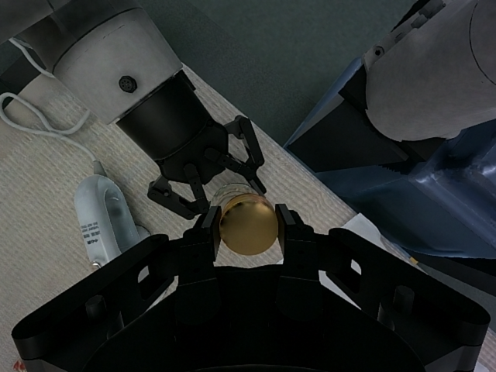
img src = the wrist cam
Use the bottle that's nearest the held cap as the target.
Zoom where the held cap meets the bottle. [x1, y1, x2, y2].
[180, 160, 310, 290]
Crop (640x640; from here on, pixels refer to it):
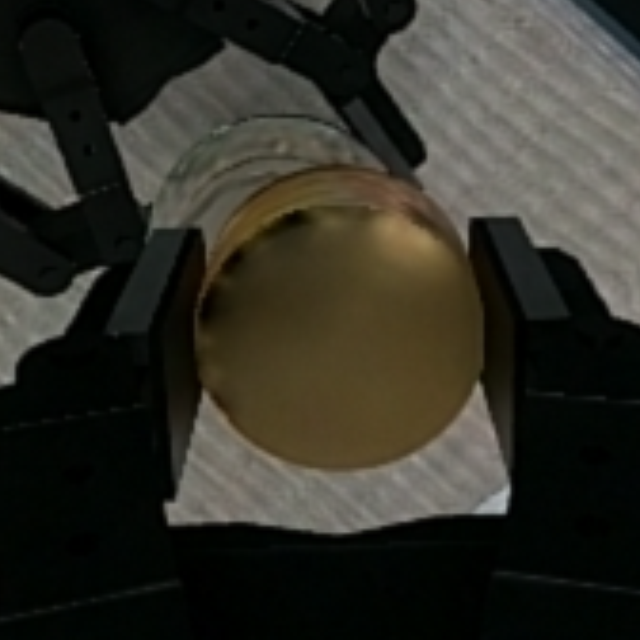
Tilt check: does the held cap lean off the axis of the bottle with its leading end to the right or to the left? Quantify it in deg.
1° right
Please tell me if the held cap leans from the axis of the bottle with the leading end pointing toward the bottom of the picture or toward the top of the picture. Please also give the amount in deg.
14° up
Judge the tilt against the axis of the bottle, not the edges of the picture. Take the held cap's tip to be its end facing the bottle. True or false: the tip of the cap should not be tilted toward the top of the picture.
True
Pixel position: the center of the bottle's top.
[271, 277]
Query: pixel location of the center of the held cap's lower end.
[339, 291]
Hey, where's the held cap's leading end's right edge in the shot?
[472, 292]
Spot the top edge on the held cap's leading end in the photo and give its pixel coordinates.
[339, 163]
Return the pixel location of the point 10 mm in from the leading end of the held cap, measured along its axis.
[339, 319]
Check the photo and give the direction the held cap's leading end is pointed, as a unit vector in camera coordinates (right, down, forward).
[0.00, -0.26, 0.97]
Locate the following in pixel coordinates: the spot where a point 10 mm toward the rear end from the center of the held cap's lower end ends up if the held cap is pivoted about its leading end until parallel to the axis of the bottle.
[341, 303]
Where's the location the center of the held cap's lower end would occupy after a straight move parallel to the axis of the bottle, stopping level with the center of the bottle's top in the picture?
[337, 278]
